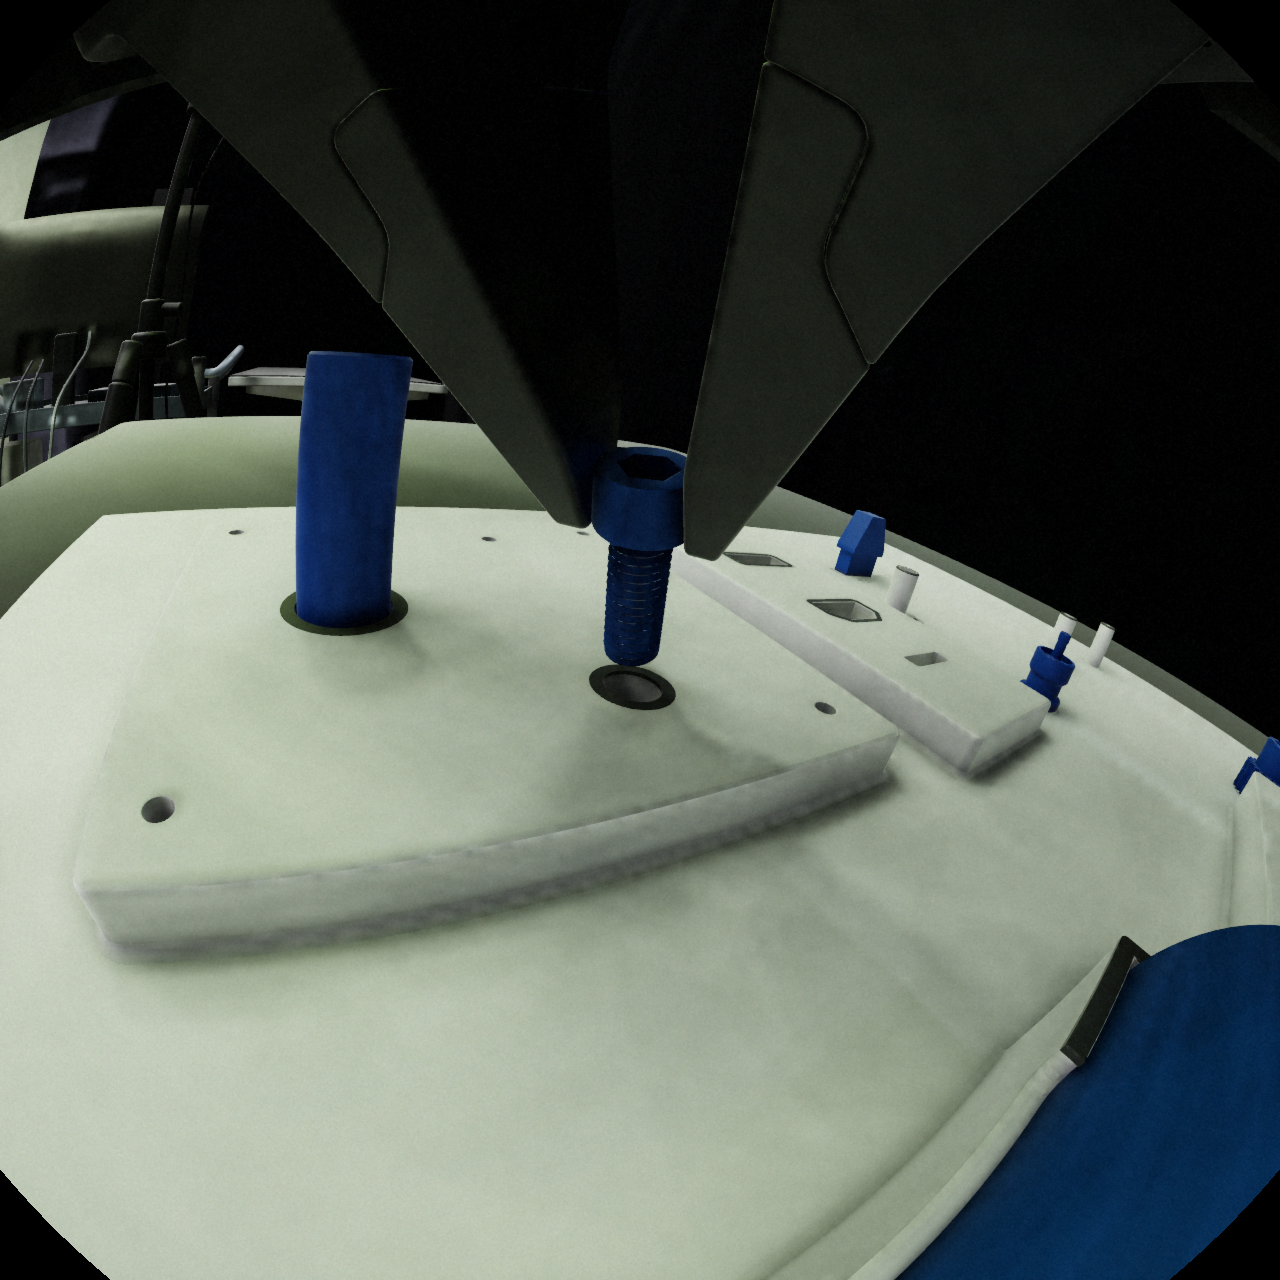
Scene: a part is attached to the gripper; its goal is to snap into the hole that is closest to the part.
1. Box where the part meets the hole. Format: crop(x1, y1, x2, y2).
crop(480, 400, 820, 740)
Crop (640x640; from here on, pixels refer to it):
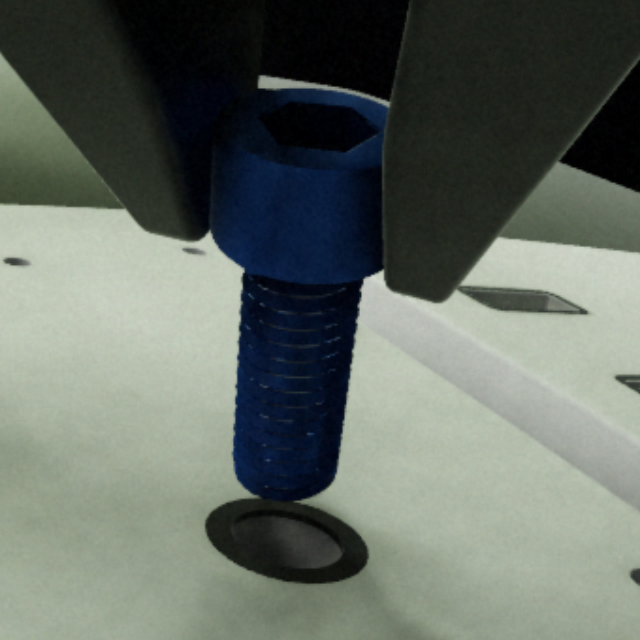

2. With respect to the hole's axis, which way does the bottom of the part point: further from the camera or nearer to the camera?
further

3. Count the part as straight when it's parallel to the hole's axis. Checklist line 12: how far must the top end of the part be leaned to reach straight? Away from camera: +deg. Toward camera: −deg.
18°

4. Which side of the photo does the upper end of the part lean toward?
The left.

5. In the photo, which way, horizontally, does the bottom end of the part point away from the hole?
Right

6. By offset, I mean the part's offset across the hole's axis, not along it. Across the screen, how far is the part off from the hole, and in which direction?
1 mm to the left

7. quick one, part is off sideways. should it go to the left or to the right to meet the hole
to the right

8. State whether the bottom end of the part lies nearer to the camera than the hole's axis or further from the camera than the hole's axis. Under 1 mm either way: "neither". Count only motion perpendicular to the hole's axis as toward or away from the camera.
further

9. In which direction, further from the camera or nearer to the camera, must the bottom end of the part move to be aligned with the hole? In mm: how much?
nearer, 2 mm
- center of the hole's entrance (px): [287, 538]
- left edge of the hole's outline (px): [230, 525]
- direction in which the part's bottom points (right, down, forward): [-0.08, 0.75, 0.66]
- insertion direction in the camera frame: [-0.20, 0.89, 0.40]
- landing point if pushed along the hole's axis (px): [272, 519]
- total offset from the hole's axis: 3 mm
